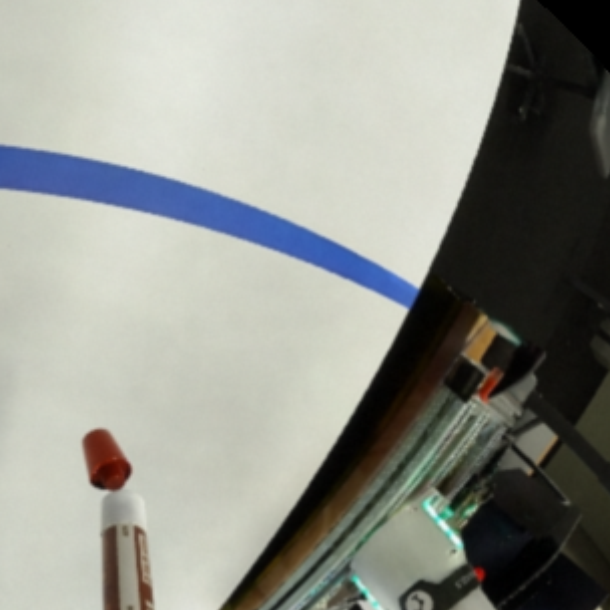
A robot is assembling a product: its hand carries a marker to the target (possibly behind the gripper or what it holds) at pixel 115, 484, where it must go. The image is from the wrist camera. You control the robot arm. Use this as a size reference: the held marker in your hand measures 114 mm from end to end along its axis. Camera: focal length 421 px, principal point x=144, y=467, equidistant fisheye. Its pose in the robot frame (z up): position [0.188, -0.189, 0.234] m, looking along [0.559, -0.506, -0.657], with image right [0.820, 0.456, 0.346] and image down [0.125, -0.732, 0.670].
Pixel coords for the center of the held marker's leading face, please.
x=122, y=505
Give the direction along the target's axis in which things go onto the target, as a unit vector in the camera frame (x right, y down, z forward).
[-0.35, -0.67, 0.66]
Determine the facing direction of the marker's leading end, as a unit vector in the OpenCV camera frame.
[-0.08, -0.67, 0.74]
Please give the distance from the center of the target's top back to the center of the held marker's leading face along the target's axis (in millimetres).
9
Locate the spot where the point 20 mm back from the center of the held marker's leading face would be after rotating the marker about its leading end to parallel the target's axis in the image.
x=139, y=543
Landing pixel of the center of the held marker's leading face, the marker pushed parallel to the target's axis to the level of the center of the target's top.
x=115, y=489
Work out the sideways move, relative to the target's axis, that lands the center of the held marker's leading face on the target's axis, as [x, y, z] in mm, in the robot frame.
[-1.2, 2.8, 0.0]
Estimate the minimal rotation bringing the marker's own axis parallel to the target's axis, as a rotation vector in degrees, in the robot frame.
[-5, 16, 0]
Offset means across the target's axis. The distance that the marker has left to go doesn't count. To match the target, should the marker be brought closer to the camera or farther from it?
Closer
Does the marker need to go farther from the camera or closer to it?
Closer to the camera, by 3 mm.
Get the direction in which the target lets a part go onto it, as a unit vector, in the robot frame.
[0.00, 0.00, -1.00]
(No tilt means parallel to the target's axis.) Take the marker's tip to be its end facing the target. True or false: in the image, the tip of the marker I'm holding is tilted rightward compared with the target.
True
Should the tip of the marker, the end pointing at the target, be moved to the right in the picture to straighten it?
No
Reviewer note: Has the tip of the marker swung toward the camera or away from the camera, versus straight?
The tip has swung 7.0° away from the camera.
